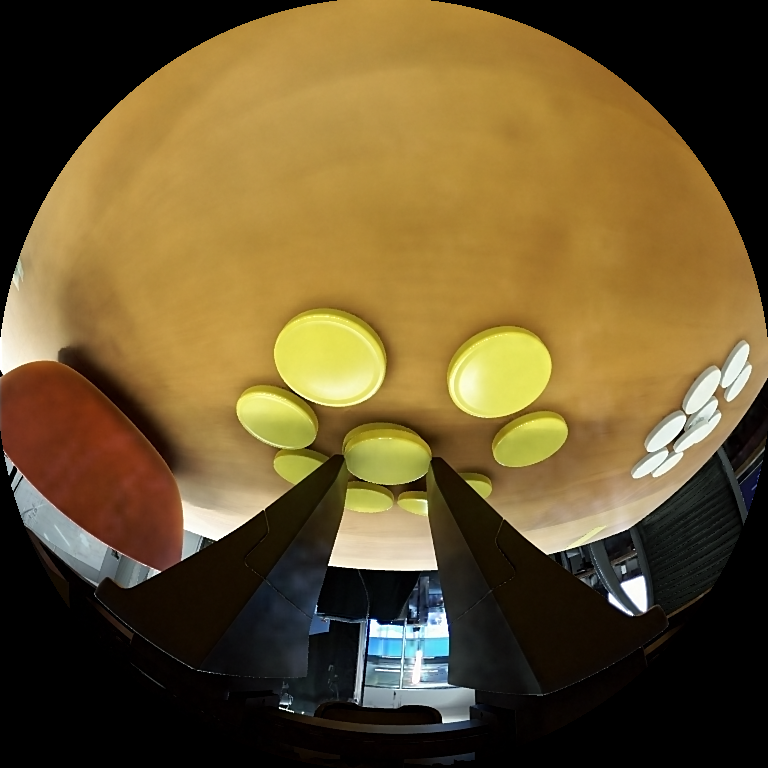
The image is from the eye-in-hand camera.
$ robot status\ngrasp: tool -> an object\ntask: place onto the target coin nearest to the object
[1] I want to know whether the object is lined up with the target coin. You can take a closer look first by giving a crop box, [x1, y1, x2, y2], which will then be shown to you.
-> [300, 360, 500, 560]
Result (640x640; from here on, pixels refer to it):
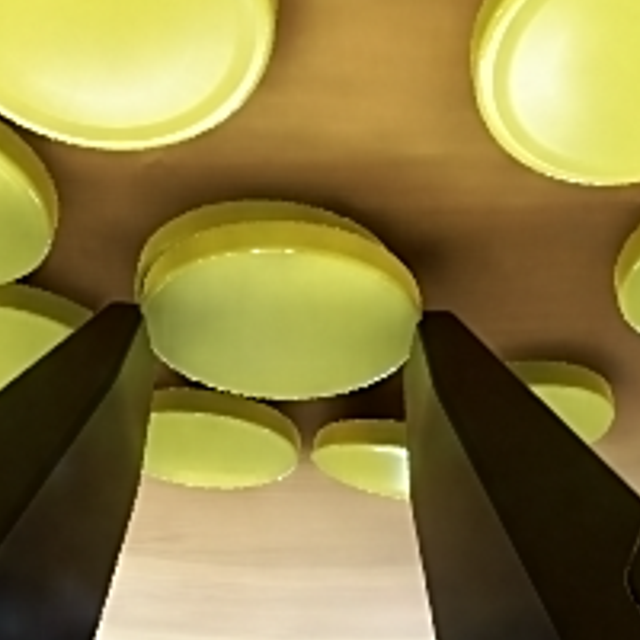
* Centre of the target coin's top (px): [265, 310]
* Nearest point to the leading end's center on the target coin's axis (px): [265, 319]
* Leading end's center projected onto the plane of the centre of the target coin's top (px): [281, 296]

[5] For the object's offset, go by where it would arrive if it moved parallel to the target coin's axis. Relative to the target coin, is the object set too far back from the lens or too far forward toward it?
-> Too far forward toward the lens, 2.8 mm.
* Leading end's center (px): [281, 305]
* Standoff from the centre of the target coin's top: 1.1 mm
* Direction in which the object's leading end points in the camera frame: [0.05, -0.65, 0.76]
